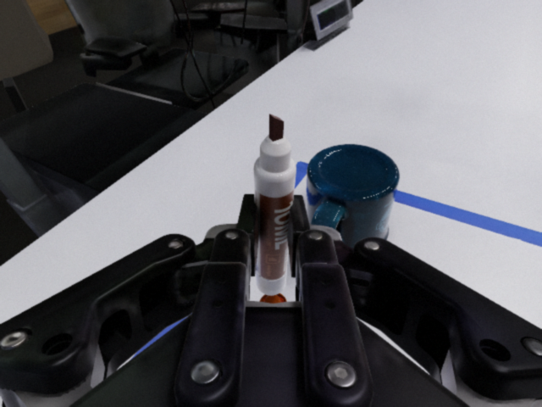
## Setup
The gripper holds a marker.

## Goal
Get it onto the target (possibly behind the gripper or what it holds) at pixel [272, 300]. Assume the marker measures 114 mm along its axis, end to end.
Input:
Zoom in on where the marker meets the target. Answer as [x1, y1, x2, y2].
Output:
[210, 220, 310, 320]
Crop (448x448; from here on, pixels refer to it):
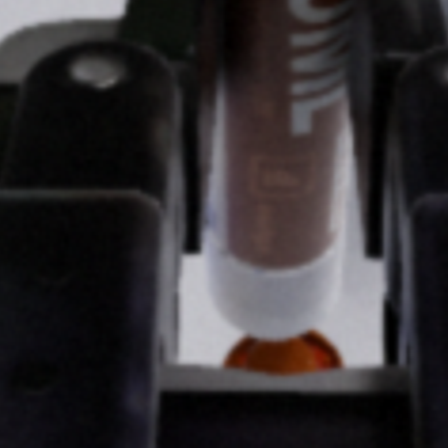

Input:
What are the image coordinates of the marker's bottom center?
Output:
x=273, y=280

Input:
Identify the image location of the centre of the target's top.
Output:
x=279, y=361

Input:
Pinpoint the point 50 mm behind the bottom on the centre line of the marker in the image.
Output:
x=281, y=44

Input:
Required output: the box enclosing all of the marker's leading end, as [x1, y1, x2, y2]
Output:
[207, 222, 340, 340]

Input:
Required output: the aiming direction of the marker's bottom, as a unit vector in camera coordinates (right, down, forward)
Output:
[-0.02, 0.69, 0.72]

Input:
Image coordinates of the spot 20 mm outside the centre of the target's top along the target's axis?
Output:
x=268, y=284

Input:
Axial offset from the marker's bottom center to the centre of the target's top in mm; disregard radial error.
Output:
18.5 mm

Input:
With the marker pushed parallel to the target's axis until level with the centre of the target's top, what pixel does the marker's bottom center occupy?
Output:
x=283, y=350

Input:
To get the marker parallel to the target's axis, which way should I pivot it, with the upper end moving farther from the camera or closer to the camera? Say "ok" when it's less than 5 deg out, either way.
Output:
ok

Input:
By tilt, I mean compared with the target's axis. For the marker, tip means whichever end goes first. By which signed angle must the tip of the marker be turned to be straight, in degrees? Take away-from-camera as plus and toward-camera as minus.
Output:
-3°

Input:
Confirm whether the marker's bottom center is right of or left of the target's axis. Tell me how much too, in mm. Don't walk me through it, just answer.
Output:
right, 0.8 mm

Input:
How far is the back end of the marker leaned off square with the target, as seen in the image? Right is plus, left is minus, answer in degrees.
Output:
5°

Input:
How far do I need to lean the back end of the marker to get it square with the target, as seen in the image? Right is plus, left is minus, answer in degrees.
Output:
-5°

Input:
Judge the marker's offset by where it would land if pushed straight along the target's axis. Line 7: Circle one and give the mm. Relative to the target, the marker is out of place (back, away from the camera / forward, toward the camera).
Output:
Back, away from the camera, 1.6 mm

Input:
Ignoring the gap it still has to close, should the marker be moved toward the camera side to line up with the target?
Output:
Yes
